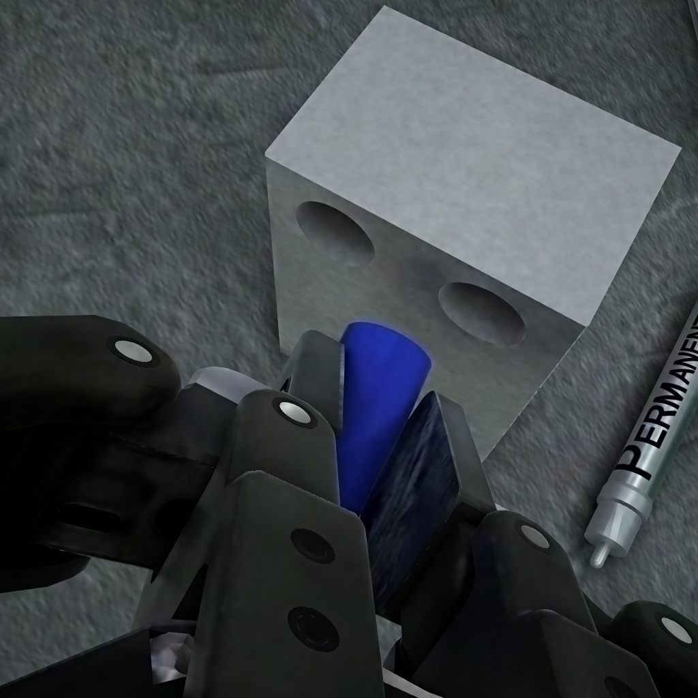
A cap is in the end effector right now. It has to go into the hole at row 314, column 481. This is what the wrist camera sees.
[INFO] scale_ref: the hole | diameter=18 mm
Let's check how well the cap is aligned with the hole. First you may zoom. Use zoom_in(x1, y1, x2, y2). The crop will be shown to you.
zoom_in(240, 170, 620, 550)
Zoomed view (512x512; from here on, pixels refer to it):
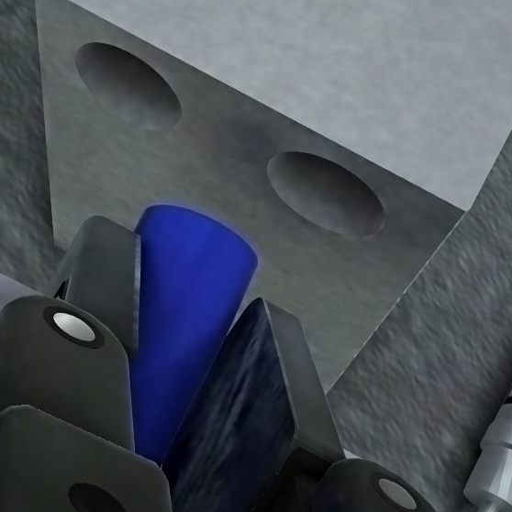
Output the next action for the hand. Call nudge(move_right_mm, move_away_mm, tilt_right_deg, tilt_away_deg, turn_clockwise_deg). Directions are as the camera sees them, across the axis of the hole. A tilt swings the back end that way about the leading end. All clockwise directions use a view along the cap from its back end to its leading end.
nudge(11.2, 2.5, -6, -4, 0)
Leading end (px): (202, 235)
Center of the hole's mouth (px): (324, 195)
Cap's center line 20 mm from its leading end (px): (136, 370)
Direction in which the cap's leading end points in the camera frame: [0.43, -0.85, 0.30]
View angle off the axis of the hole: 61 degrees
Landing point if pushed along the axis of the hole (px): (259, 145)
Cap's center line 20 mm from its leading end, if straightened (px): (122, 359)
